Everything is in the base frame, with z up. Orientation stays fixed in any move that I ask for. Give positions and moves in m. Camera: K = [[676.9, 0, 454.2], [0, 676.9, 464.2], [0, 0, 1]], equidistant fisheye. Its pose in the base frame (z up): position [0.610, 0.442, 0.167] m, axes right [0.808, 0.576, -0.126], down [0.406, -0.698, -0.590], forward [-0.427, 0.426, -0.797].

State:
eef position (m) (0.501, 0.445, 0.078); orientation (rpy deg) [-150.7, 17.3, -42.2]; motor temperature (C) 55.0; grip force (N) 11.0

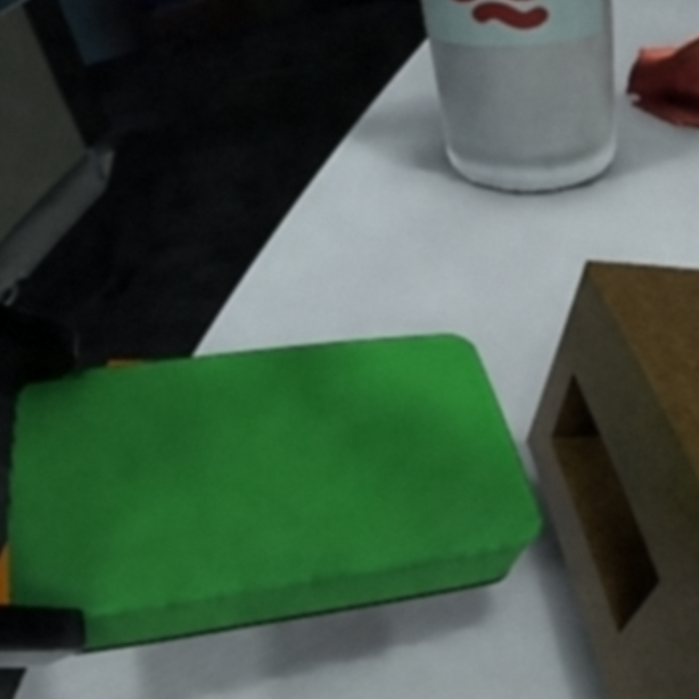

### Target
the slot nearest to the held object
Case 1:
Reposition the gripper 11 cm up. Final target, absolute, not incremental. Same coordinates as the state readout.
(0.501, 0.445, 0.188)
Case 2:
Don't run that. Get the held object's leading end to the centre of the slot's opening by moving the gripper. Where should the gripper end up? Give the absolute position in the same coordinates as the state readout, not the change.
(0.526, 0.447, 0.076)
